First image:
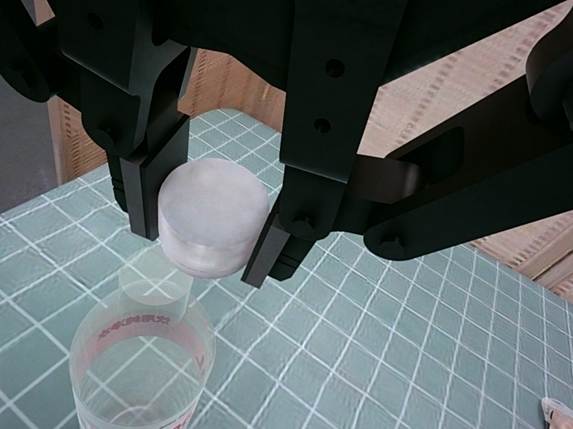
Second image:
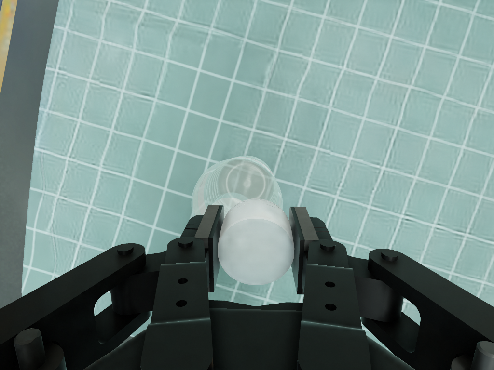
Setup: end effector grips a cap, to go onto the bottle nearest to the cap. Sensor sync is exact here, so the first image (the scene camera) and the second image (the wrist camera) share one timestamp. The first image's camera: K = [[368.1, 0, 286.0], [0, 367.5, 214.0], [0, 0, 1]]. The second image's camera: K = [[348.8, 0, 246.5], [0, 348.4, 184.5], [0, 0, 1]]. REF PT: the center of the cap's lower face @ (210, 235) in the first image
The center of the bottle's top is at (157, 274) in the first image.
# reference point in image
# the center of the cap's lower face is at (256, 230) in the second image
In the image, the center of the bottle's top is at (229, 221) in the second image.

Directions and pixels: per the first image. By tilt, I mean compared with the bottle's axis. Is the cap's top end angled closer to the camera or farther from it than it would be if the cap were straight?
It's angled closer to the camera.

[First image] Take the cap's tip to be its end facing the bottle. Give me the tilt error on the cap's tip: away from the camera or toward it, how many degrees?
Away from the camera, 13°
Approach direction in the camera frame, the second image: [0.04, -0.10, 0.99]
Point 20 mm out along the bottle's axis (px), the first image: (162, 239)
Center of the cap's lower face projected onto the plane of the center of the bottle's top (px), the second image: (256, 217)
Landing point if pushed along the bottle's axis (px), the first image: (196, 285)
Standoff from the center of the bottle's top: 29.1 mm
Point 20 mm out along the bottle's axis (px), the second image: (225, 229)

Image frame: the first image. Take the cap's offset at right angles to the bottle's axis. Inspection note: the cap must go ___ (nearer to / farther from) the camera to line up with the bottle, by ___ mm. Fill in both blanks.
Farther from, 2.4 mm
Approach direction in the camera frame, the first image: [-0.31, 0.69, 0.66]
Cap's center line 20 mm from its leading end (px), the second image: (255, 252)
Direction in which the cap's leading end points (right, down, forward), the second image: [0.03, -0.32, 0.95]

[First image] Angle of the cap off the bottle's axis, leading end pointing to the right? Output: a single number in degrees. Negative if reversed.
3
